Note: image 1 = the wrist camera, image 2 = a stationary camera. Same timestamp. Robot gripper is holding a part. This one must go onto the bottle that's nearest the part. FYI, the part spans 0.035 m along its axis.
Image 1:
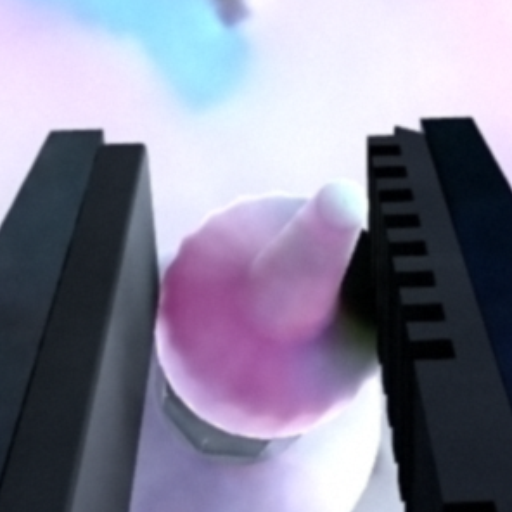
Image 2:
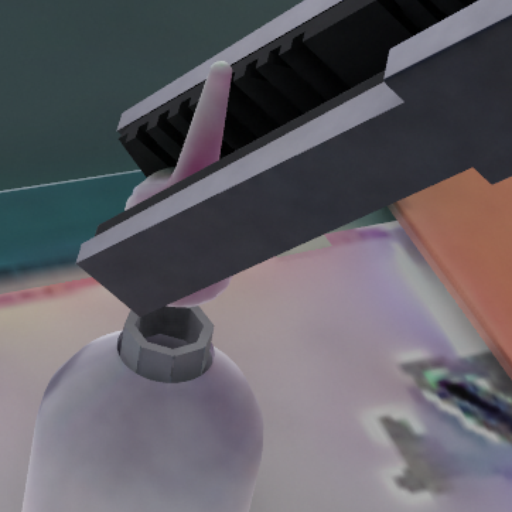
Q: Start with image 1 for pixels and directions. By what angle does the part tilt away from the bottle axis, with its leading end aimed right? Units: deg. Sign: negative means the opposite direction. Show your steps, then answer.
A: Leading end at (262, 331)
30 mm back along its center line: (320, 225)
If it were straight, that would be at (328, 194)
The difference has a component of 8.3 px left
At about 18.15 px/mm, that's 8.3 / 18.15 = 0.5 mm
Its rear end leans asin(0.5 / 30) = 1° that way, so its leading end points right
Final answer: 1
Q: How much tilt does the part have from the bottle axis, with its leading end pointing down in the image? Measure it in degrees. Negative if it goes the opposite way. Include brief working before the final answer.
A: Leading end at (262, 331)
30 mm back along its center line: (320, 225)
If it were straight, that would be at (328, 194)
The difference has a component of 30.8 px down in the image
At about 17.48 px/mm, that's 30.8 / 17.48 = 1.8 mm
Its rear end leans asin(1.8 / 30) = 3° that way, so its leading end points up in the image
Final answer: -3
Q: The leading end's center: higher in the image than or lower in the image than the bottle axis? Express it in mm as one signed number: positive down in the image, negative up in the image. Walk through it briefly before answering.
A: Leading end at (262, 331), bottle at (240, 372)
Gap along the axis ≈ 10.1 mm
Pushed straight on, it lands at (248, 361)
Its miss has a component of 10.5 px up in the image
Scale that way ≈ 11.82 px/mm
Offset = 10.5 / 11.82 = 0.9 mm
Final answer: -0.9
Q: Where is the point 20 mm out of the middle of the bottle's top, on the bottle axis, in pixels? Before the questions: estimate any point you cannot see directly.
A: (270, 307)
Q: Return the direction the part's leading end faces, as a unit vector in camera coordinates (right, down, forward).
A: [-0.16, 0.13, 0.98]
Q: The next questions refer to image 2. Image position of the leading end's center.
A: (172, 267)
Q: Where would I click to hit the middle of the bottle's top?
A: (169, 325)
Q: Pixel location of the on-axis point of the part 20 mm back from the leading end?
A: (199, 157)
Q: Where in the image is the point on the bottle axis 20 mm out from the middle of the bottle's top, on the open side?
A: (186, 216)
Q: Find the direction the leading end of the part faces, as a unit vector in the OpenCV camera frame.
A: [-0.09, 0.70, 0.71]
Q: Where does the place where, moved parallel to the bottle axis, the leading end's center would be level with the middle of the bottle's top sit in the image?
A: (164, 320)
